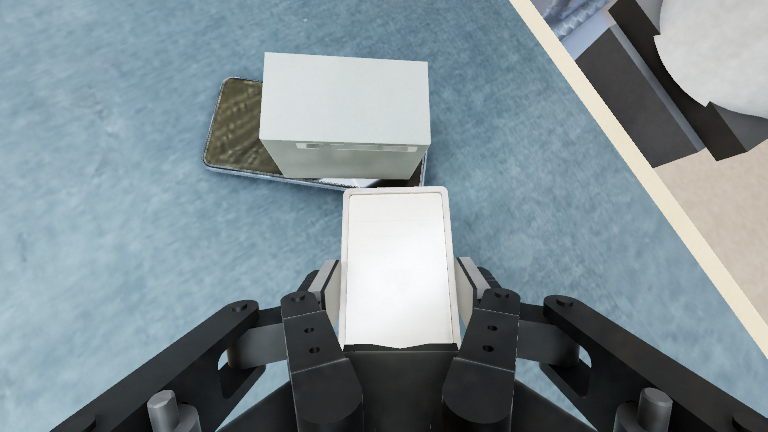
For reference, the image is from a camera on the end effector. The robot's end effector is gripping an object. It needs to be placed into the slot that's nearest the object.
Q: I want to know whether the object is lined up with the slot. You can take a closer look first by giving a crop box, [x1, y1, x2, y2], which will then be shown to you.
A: [250, 70, 600, 420]
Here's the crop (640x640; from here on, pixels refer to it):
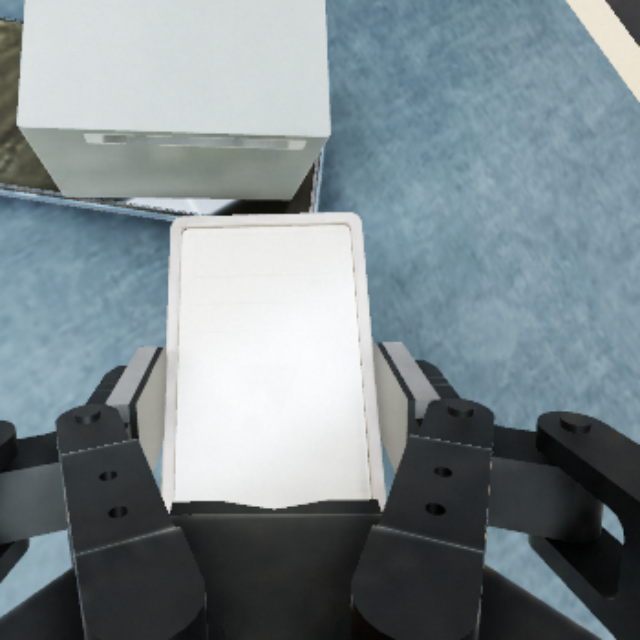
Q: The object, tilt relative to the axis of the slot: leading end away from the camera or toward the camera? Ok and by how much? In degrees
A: away, 9 deg
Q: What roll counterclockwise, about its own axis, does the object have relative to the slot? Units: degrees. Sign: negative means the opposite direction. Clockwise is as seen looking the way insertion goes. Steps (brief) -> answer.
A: Across its leading end, its midline runs from (175, 219) to (356, 214)
Matched to the slot, that would run from (173, 213) to (353, 219)
So it's rolled about 8° counterclockwise
So: 8
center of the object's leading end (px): (265, 216)
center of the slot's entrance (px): (197, 141)
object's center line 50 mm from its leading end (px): (269, 387)
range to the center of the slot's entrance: 18.2 cm
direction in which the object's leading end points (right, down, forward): [-0.01, -0.94, 0.34]
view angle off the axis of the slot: 67 deg
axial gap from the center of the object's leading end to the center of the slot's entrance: 24.2 mm
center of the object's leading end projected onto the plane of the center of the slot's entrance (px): (263, 139)
